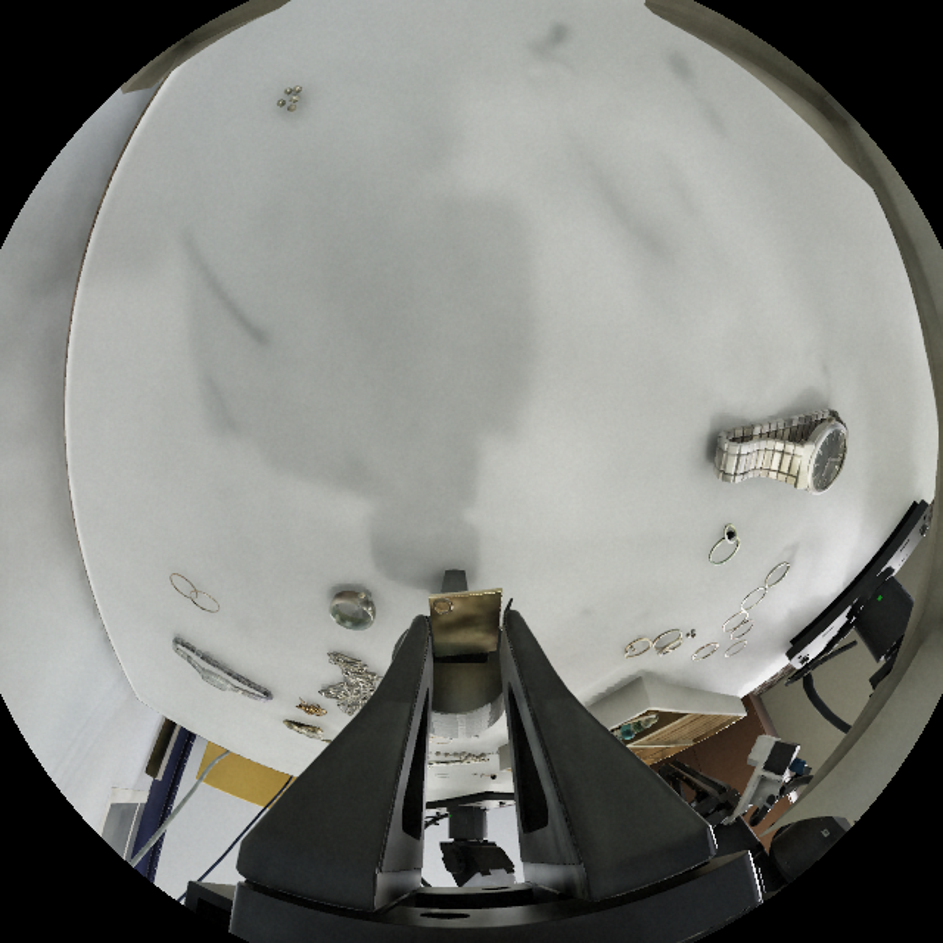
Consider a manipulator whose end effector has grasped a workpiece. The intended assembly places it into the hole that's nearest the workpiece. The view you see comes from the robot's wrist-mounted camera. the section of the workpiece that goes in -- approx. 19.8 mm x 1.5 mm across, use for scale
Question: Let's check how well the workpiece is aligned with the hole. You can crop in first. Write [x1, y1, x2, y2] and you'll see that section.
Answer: [360, 560, 530, 730]
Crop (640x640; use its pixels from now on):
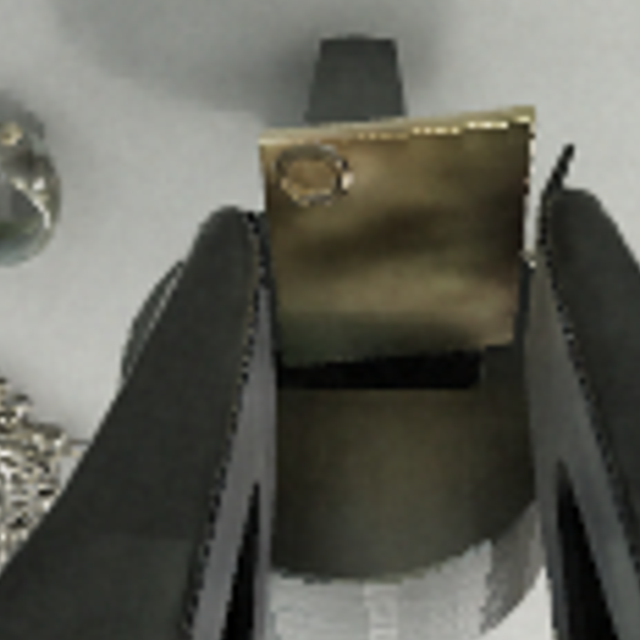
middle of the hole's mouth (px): [351, 371]
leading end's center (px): [399, 352]
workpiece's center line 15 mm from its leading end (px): [389, 250]
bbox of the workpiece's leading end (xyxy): [287, 330, 512, 371]
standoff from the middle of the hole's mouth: 2 mm
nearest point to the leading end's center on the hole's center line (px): [350, 361]
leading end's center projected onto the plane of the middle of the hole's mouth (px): [399, 362]

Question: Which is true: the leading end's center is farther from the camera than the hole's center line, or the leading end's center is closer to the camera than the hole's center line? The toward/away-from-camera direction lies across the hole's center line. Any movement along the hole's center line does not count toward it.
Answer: farther

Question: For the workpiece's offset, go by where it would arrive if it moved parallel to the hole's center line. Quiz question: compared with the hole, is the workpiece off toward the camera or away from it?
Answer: Away from it

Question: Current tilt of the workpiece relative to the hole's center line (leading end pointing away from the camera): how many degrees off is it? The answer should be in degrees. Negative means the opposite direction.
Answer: 1

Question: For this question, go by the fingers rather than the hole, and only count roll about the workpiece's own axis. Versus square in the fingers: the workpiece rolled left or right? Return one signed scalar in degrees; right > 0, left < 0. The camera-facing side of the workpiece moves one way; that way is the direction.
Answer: 6

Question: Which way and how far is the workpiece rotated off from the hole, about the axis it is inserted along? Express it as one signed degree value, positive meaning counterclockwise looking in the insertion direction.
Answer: +6°

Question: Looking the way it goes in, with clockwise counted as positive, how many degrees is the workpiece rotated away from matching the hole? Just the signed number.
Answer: -6
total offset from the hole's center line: 4 mm
